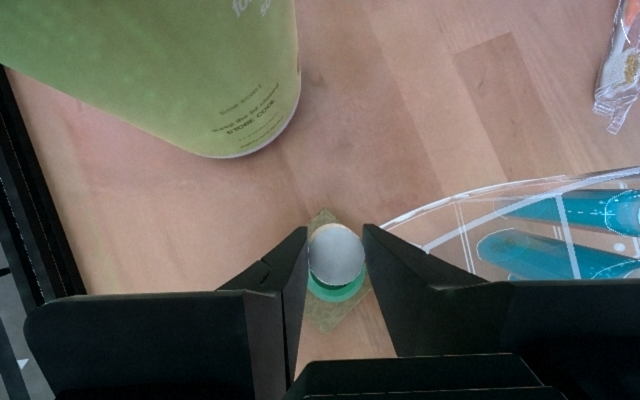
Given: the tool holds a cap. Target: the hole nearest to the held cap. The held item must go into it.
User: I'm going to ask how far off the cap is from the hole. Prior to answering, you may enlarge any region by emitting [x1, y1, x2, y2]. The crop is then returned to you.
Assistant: [270, 170, 450, 350]
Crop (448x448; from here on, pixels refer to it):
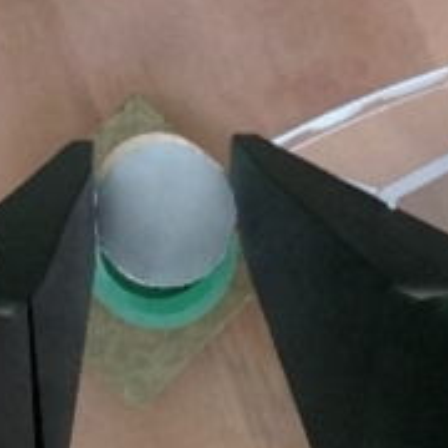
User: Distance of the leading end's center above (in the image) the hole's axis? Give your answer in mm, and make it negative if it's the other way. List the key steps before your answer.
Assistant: Leading end at [157, 196], hole at [160, 250]
Gap along the axis ≈ 27.5 mm
Pushed straight in, it lands at [148, 178]
Its miss has a component of 72.0 px toward the top of the picture
Scale that way ≈ 4.49 px/mm
Offset = 72.0 / 4.49 = 16.0 mm
=> 16.0
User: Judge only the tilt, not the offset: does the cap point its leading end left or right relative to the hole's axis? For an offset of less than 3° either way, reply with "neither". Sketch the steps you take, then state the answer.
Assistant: Leading end at [157, 196]
10 mm back along its center line: [161, 205]
If it were straight, that would be at [161, 206]
The difference has a component of 0.2 px left
At about 6.06 px/mm, that's 0.2 / 6.06 = 0.0 mm
Its rear end leans asin(0.0 / 10) = 0° that way
=> neither
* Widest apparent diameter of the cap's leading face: 129 px
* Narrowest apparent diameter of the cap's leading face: 126 px
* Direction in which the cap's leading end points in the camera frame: [-0.02, 0.05, 1.00]
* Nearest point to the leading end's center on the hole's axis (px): [172, 286]
